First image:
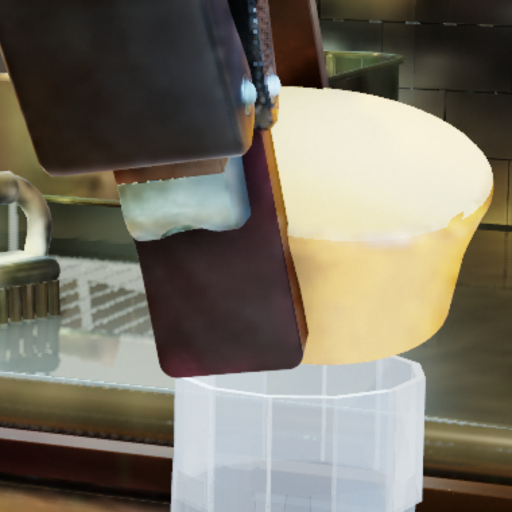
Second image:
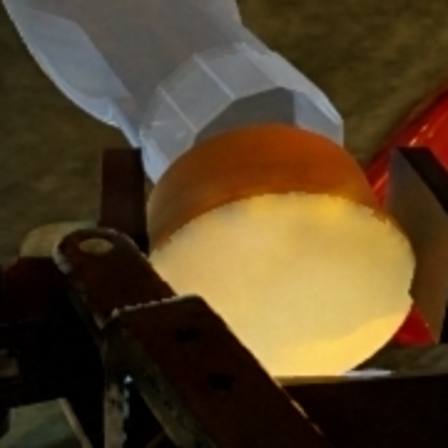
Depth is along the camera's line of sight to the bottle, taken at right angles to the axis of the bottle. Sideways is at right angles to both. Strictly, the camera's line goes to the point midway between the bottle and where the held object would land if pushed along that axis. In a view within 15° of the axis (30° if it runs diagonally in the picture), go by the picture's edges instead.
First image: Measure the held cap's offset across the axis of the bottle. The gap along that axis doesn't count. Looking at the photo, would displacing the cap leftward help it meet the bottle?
Yes
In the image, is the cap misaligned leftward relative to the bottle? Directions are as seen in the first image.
No
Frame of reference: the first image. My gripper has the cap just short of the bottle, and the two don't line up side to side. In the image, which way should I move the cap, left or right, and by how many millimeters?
Left, 1.2 mm
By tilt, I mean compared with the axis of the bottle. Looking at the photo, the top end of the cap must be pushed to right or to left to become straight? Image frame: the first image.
left
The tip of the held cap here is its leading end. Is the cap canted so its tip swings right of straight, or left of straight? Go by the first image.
Left
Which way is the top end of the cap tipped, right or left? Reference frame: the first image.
It's tipped right.
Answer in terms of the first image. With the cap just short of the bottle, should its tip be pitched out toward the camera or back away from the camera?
Out toward the camera
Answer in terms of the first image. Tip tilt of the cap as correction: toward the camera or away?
As correction, the tip should be tilted 18° toward the camera.
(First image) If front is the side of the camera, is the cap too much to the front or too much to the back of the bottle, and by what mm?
Too much to the front, 7.7 mm.
